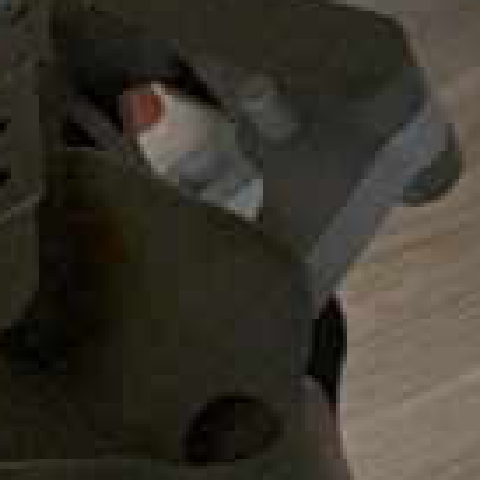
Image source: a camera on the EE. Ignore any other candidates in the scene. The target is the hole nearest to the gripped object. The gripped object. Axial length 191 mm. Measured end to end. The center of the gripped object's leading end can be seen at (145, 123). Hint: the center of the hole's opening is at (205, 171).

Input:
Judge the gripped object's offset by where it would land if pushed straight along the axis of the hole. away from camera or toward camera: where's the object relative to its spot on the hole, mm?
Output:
away from camera, 10 mm
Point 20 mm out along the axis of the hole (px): (161, 139)
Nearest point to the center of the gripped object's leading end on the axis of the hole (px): (163, 140)
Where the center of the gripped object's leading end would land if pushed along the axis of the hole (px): (186, 153)
